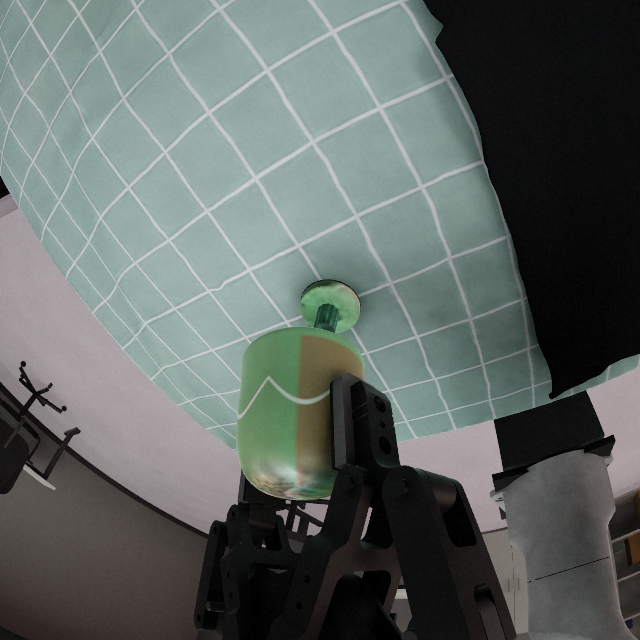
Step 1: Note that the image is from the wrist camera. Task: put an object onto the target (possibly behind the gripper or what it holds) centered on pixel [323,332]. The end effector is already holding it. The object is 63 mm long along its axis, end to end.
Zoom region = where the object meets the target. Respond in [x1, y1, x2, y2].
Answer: [230, 240, 440, 450]
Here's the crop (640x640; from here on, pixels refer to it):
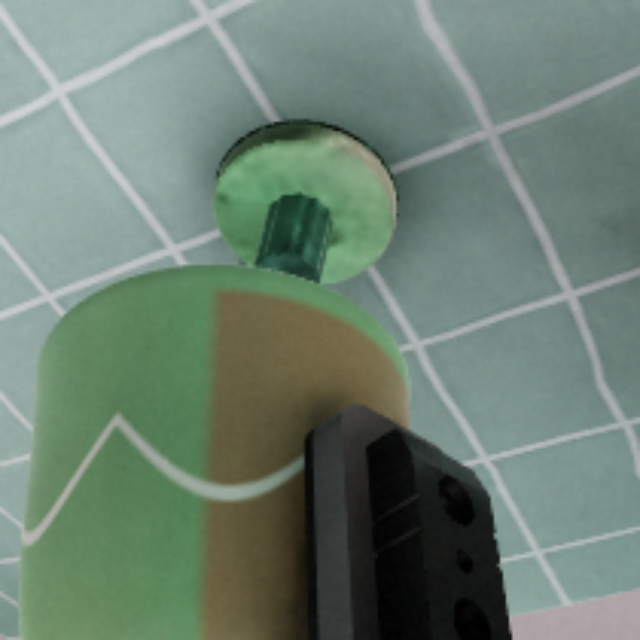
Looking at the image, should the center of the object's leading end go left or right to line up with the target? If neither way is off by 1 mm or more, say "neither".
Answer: right
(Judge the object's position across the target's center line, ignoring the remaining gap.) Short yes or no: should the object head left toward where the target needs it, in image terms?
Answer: No
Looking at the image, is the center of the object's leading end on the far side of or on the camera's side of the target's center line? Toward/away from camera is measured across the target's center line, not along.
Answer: camera's side
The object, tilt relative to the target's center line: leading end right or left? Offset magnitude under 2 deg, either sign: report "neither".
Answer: left
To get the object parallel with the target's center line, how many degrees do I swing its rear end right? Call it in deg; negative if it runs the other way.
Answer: -10
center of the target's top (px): (285, 280)
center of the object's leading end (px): (222, 394)
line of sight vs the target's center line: 41 deg
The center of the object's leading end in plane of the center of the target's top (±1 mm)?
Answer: no
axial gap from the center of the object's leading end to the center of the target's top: 35 mm
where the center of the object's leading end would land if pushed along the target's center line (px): (259, 260)
